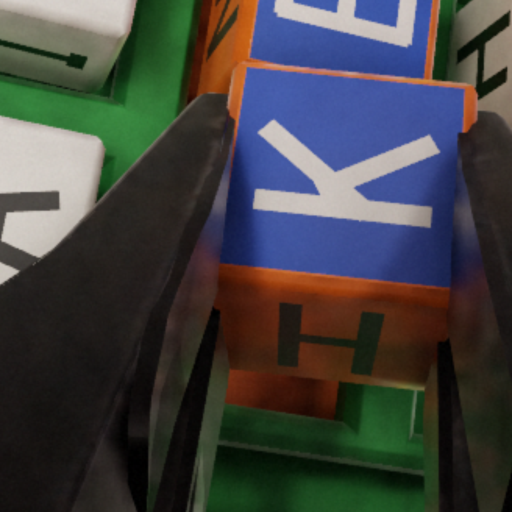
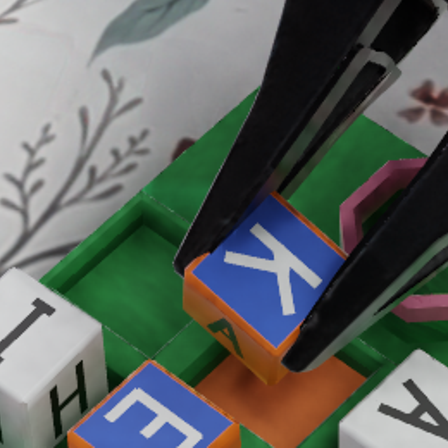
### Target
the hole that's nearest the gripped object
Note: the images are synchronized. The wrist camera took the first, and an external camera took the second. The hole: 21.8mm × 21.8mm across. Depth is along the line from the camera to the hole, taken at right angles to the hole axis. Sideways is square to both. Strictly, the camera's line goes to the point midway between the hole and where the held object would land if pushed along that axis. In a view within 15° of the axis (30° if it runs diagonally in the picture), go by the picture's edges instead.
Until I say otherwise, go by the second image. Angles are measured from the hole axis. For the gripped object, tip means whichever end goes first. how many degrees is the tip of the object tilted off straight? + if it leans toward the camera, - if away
-22°
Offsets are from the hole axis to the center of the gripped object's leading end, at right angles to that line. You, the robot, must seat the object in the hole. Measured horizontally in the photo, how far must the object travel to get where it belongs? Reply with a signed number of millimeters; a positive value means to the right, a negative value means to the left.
+1.6 mm
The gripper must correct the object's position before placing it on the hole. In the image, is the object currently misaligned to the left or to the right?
To the left
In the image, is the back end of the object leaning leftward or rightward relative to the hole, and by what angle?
Rightward, 3°
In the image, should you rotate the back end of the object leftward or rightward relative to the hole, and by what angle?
Leftward, 3°
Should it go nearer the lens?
Yes
